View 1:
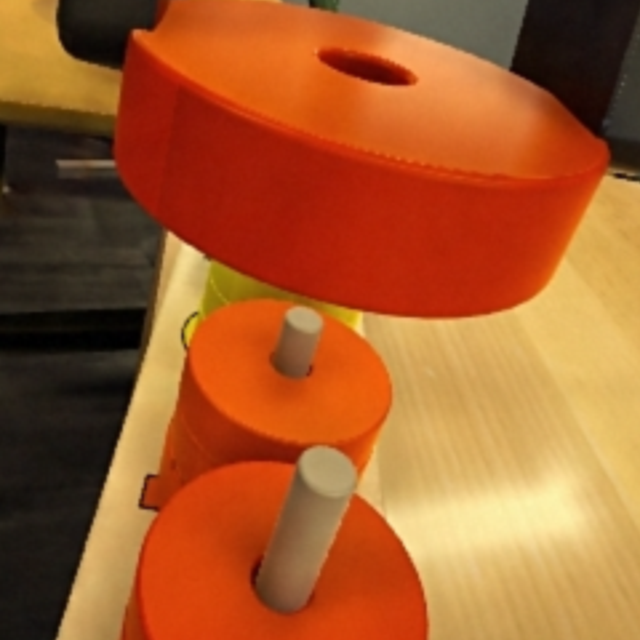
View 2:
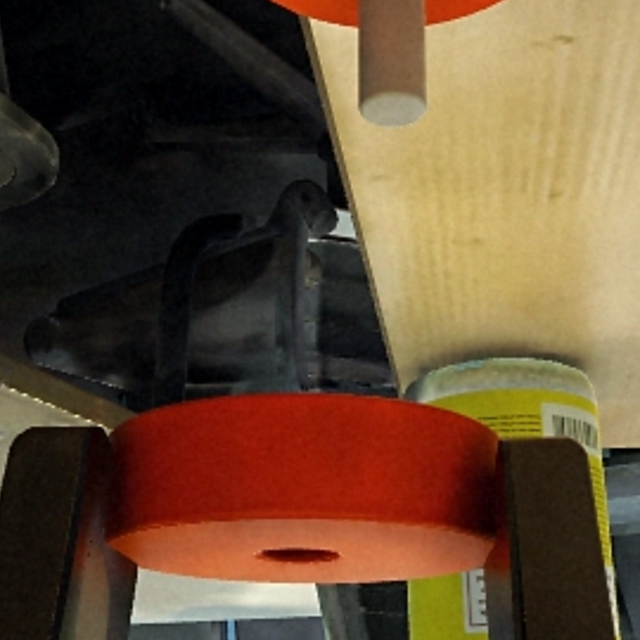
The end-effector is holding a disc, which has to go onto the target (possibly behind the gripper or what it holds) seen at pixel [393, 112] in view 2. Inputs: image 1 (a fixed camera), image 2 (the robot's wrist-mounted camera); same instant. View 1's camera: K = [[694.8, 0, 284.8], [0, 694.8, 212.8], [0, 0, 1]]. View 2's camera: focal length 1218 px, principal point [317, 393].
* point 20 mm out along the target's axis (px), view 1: [384, 325]
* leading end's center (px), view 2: [304, 447]
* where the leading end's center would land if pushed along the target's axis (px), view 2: [306, 121]
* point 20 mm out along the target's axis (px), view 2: [396, 300]
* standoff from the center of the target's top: 34.0 mm
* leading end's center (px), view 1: [336, 183]
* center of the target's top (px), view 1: [329, 468]
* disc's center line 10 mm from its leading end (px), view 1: [371, 70]
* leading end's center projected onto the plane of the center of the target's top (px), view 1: [249, 463]
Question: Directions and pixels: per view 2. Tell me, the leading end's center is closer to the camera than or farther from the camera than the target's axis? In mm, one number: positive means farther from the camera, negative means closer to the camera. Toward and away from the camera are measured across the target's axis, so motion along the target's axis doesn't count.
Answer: 1.5
